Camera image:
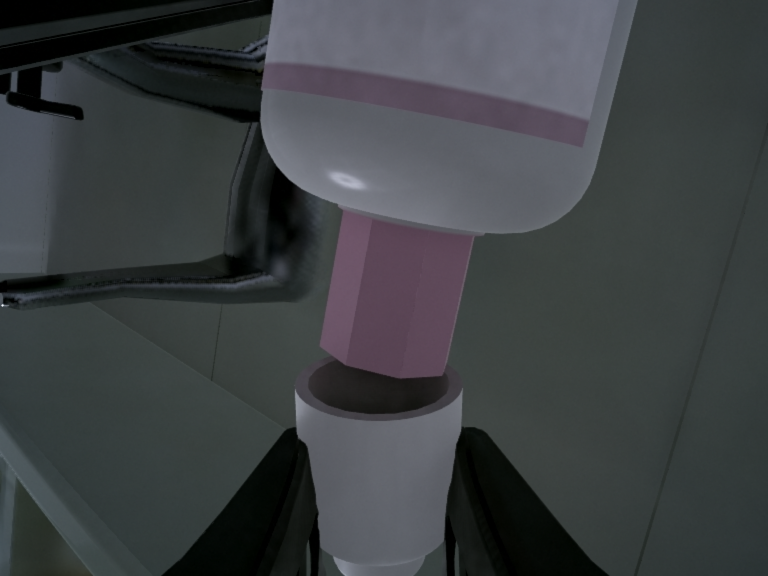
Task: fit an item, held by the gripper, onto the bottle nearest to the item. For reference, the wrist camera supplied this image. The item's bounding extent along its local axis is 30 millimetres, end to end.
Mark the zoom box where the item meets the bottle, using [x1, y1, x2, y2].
[250, 236, 590, 576]
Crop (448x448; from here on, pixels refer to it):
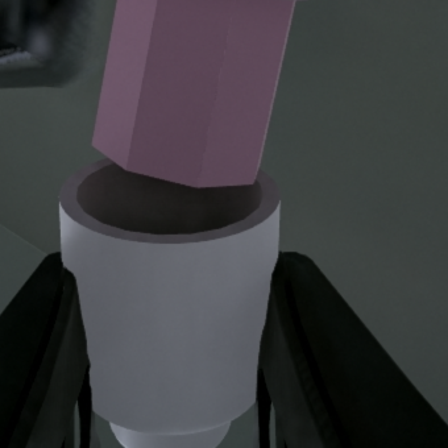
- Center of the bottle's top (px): (178, 155)
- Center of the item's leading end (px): (169, 191)
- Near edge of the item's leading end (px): (161, 243)
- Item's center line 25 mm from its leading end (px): (170, 389)
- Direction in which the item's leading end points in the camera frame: [0.00, -0.96, -0.29]
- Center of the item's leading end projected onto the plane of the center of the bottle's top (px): (176, 156)
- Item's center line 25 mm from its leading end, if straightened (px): (130, 397)
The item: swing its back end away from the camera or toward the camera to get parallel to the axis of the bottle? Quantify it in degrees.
Toward, 5.5 degrees
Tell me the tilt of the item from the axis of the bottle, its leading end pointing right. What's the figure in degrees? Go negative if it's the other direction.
-10.1
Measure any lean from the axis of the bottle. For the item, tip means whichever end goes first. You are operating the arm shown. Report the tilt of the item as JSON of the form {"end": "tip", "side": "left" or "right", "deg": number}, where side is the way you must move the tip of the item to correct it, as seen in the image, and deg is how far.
{"end": "tip", "side": "right", "deg": 10.1}
